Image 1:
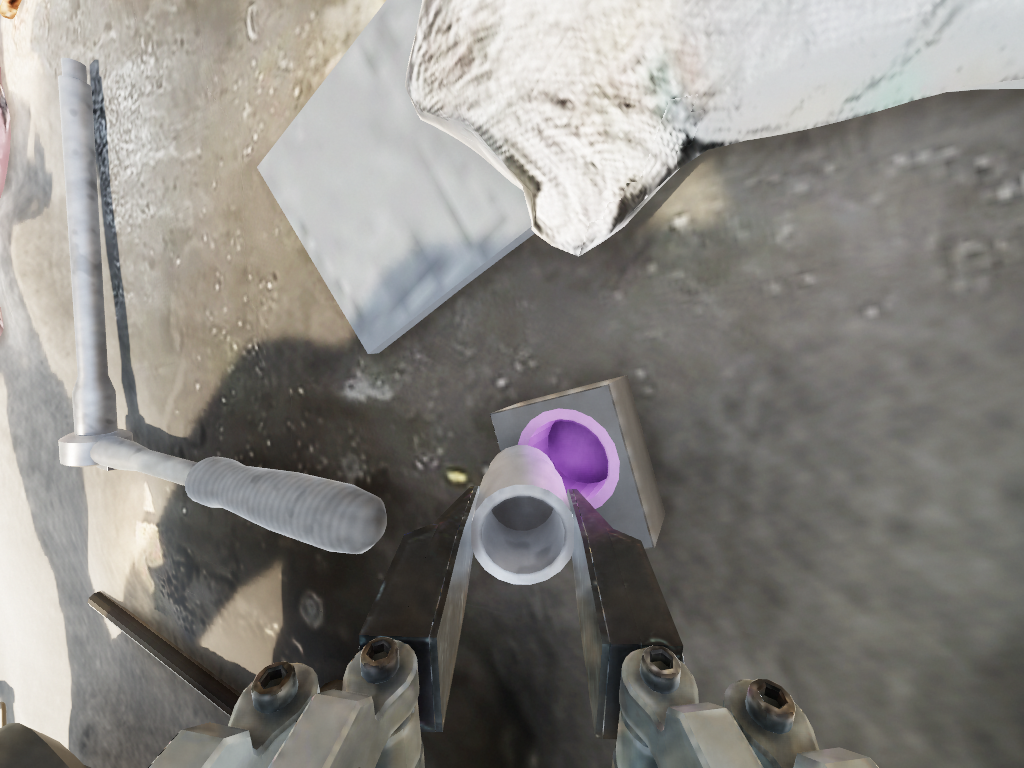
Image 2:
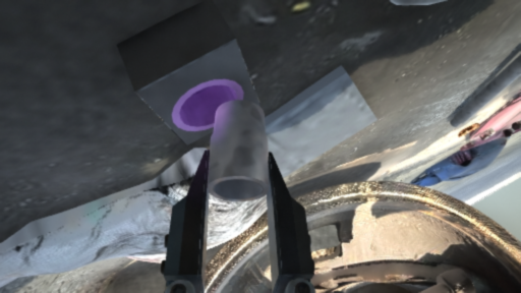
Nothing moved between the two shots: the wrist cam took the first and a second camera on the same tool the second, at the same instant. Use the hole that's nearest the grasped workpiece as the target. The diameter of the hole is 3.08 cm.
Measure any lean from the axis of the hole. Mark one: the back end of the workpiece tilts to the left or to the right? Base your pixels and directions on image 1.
right

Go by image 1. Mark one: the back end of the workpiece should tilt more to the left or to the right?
left

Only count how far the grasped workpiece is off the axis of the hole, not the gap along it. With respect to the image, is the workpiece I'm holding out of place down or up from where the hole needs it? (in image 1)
down

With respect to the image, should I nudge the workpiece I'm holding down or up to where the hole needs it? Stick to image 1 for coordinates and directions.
up

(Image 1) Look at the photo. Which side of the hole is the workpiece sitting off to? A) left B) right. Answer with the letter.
A

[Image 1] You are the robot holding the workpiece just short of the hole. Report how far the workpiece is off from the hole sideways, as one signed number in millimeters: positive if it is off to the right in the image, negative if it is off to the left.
-11 mm
